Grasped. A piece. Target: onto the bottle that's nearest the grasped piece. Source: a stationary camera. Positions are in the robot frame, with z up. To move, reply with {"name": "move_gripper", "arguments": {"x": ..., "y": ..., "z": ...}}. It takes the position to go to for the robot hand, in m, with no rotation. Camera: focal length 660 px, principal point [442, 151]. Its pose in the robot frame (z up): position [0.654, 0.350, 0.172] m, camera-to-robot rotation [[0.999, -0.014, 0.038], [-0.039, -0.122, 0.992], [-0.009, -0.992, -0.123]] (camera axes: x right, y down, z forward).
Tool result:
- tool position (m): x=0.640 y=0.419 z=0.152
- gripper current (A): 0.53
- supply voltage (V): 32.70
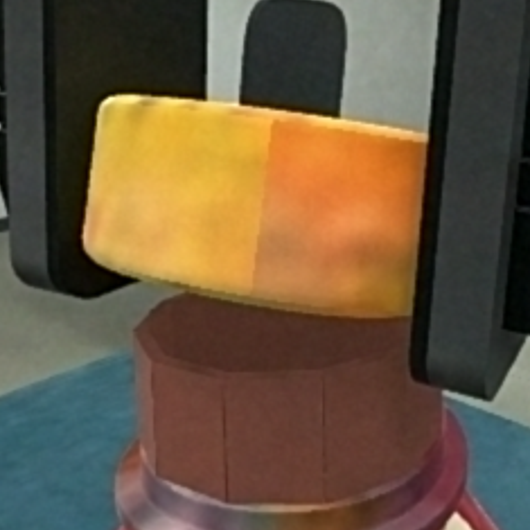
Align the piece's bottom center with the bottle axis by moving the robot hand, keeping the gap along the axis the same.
{"name": "move_gripper", "arguments": {"x": 0.640, "y": 0.422, "z": 0.152}}

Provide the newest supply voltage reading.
32.70 V
